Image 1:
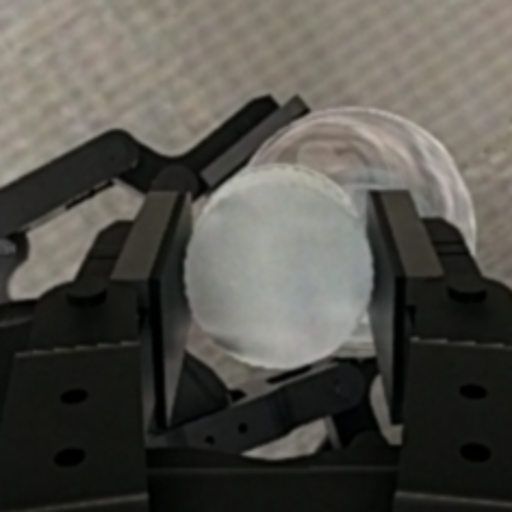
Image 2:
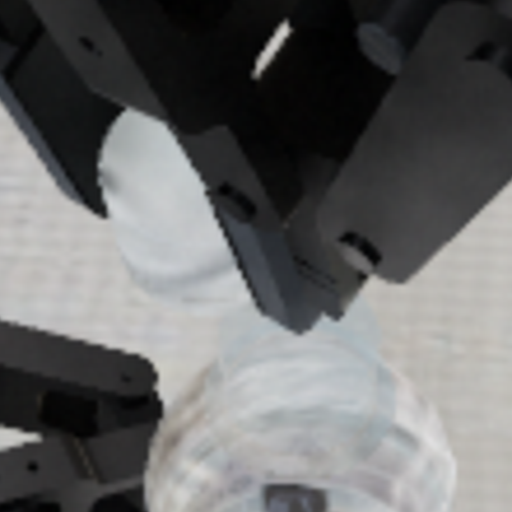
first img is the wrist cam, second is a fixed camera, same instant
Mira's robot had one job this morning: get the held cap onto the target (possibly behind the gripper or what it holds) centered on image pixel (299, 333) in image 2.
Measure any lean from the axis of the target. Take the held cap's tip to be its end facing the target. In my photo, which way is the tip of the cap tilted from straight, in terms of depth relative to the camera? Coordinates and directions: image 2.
Away from the camera
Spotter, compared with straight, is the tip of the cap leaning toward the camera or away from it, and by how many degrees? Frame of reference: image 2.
Away from the camera, 4°
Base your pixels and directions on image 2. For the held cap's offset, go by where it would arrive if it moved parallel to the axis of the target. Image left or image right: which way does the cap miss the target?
Image left
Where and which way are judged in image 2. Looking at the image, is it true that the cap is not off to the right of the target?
Yes
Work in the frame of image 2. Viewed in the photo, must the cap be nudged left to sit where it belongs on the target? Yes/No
No
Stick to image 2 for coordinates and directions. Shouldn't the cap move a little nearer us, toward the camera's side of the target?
Yes
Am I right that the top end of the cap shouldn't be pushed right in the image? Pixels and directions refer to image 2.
No
